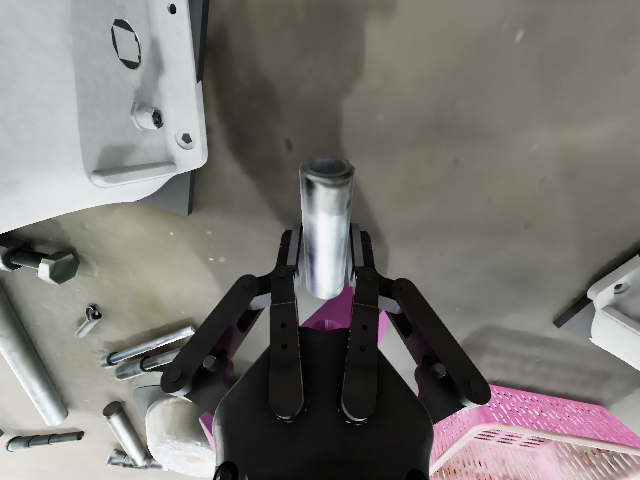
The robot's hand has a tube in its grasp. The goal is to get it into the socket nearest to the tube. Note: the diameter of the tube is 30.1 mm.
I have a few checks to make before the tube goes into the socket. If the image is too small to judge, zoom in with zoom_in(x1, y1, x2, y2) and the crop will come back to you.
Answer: zoom_in(180, 160, 470, 450)
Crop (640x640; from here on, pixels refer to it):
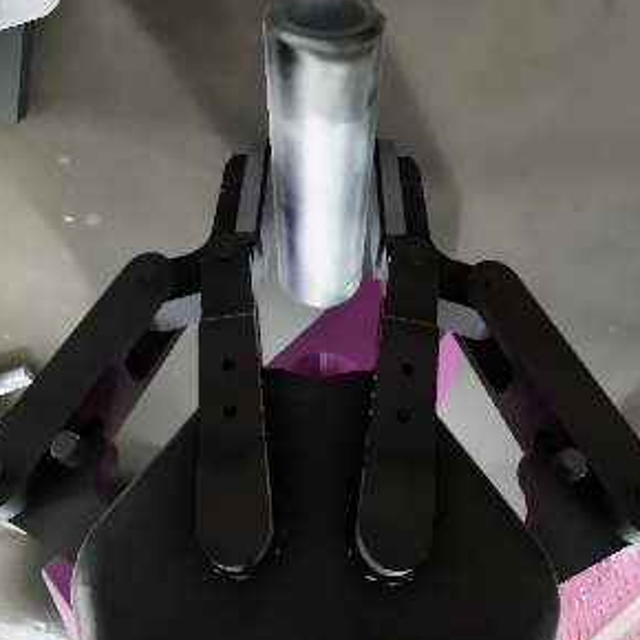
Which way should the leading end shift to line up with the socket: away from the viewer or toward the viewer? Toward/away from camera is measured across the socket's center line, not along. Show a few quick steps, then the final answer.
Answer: Leading end at (319, 275), socket at (325, 385)
Gap along the axis ≈ 42.7 mm
Pushed straight in, it lands at (317, 356)
Its miss has a component of 27.7 px away from the viewer
Scale that way ≈ 2.02 px/mm
Offset = 27.7 / 2.02 = 13.7 mm
So: Toward
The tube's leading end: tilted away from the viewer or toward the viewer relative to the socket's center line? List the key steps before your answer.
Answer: If it were straight, the tube would be seen about 50° from end-on
It's seen about 38° from end-on
Its tail end leans 50 - 38 = 12° toward the viewer, so its leading end points away from the viewer
So: Away
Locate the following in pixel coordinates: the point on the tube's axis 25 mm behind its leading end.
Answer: (320, 228)
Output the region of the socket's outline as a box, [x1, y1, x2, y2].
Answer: [283, 352, 367, 422]
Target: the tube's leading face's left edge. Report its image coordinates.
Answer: (279, 273)
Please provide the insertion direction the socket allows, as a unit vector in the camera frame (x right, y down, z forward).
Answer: [-0.01, 0.87, 0.48]
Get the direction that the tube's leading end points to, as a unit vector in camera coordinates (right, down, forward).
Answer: [0.00, 0.75, 0.66]
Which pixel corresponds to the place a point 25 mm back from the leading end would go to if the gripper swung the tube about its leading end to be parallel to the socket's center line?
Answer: (321, 218)
